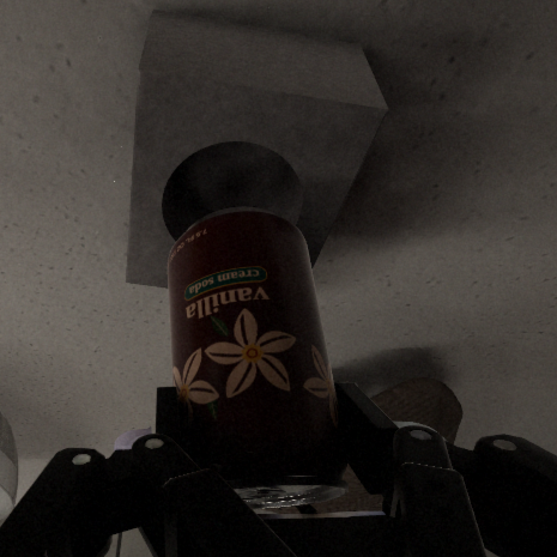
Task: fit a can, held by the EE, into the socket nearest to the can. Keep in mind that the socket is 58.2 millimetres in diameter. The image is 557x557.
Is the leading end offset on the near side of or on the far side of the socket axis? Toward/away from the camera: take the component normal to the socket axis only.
far side
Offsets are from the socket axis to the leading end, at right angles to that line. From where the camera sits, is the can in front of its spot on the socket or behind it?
behind
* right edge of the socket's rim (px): [302, 204]
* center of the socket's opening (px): [230, 209]
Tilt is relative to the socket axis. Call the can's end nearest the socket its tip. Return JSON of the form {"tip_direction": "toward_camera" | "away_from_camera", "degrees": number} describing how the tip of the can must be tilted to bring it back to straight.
{"tip_direction": "away_from_camera", "degrees": 13.4}
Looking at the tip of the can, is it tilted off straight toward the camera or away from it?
Toward
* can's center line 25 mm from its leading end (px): [240, 295]
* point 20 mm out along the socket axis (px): [231, 239]
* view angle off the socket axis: 34.8 deg
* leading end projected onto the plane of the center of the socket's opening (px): [233, 228]
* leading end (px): [234, 244]
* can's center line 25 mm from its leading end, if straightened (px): [235, 286]
